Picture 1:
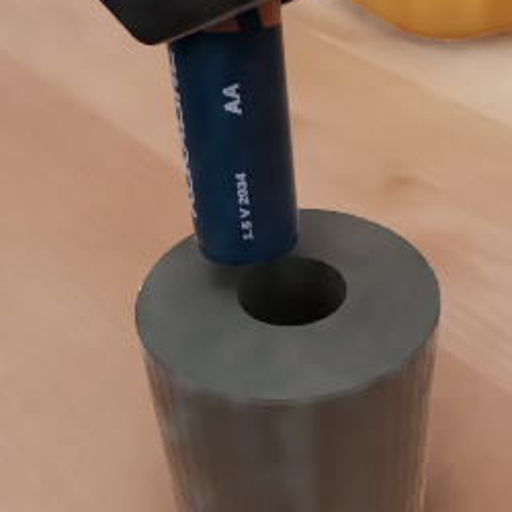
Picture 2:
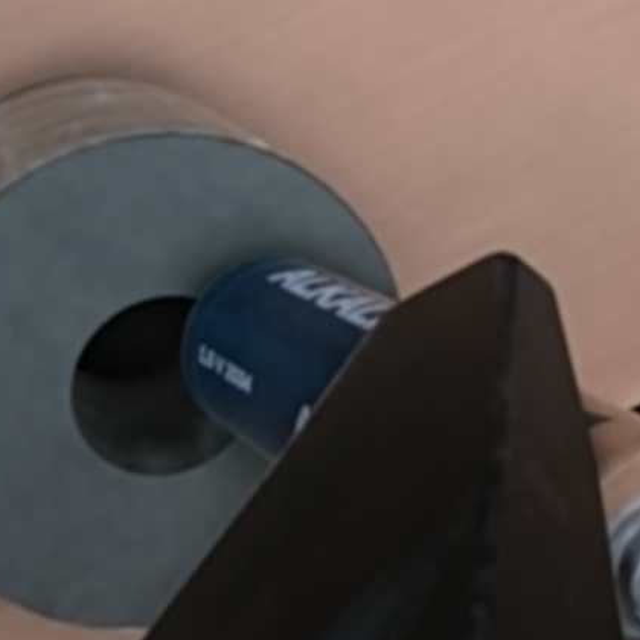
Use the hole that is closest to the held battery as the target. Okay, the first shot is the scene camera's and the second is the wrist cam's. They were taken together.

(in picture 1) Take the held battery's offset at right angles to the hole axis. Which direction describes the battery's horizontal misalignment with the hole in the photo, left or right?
Left

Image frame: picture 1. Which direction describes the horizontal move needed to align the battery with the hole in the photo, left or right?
Right

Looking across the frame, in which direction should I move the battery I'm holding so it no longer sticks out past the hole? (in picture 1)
To the right.

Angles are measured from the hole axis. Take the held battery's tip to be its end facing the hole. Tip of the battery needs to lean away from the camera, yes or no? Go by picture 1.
Yes

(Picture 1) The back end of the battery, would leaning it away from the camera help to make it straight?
No

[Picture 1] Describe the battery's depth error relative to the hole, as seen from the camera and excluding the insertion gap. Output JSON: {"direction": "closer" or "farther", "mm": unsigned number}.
{"direction": "farther", "mm": 6.2}
